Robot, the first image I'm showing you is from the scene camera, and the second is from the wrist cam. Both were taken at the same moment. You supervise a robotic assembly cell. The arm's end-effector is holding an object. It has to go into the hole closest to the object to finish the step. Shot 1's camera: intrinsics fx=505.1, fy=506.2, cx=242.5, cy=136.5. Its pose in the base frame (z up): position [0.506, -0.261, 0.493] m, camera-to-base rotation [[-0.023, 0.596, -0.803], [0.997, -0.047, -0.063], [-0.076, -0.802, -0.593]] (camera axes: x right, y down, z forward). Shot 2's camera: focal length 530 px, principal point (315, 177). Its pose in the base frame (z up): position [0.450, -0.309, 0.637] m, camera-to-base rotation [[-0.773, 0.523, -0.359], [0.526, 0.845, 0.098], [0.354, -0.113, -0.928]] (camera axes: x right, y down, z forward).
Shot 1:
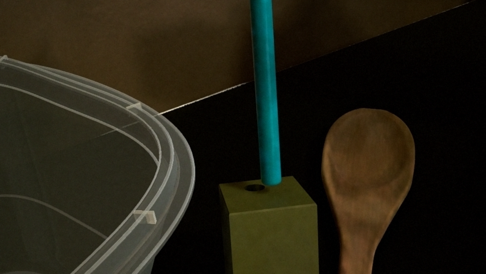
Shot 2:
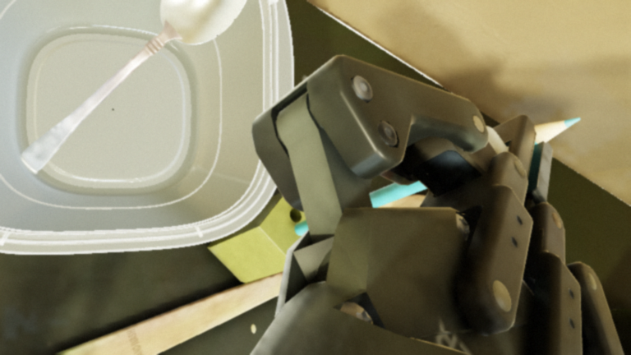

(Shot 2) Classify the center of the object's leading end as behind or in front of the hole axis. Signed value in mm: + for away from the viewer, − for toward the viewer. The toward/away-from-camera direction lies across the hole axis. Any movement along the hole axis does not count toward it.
-5
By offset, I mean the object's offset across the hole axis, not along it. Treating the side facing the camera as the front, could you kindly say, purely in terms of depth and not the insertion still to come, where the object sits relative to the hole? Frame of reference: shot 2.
In front of it
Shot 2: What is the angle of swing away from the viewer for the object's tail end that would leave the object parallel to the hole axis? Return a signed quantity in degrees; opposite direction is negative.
1
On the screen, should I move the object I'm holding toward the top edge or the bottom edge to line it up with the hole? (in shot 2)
top
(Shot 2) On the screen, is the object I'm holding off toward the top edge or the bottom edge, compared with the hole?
bottom
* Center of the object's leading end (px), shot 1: (271, 183)
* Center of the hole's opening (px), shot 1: (254, 187)
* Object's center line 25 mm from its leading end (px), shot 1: (267, 114)
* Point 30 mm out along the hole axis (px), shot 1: (249, 108)
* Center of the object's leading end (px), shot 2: (299, 229)
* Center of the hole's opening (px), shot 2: (295, 215)
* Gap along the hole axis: 4 mm
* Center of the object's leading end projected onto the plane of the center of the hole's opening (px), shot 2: (294, 231)
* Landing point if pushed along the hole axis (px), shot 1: (271, 192)
